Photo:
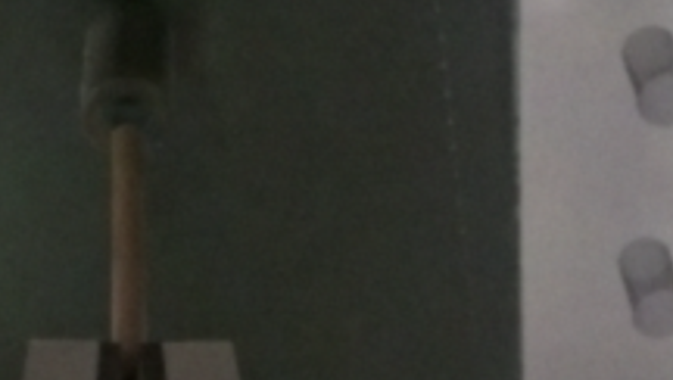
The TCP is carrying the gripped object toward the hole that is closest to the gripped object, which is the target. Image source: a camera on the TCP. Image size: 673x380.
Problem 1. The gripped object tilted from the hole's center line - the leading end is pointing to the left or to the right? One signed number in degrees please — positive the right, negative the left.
-2
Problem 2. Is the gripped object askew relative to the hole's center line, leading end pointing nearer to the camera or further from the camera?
Nearer
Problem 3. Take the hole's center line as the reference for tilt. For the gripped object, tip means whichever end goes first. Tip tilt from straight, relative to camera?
6° toward the camera.
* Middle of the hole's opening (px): x=126, y=119
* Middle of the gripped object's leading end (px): x=127, y=134
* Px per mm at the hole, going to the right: 11.8
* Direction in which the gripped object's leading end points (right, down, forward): [-0.02, -0.60, 0.80]
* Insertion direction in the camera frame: [0.01, -0.52, 0.85]
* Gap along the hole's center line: 2.6 mm
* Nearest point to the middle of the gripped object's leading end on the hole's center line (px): x=126, y=135
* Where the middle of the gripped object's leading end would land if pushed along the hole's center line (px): x=128, y=118
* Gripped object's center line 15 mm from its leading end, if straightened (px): x=123, y=233
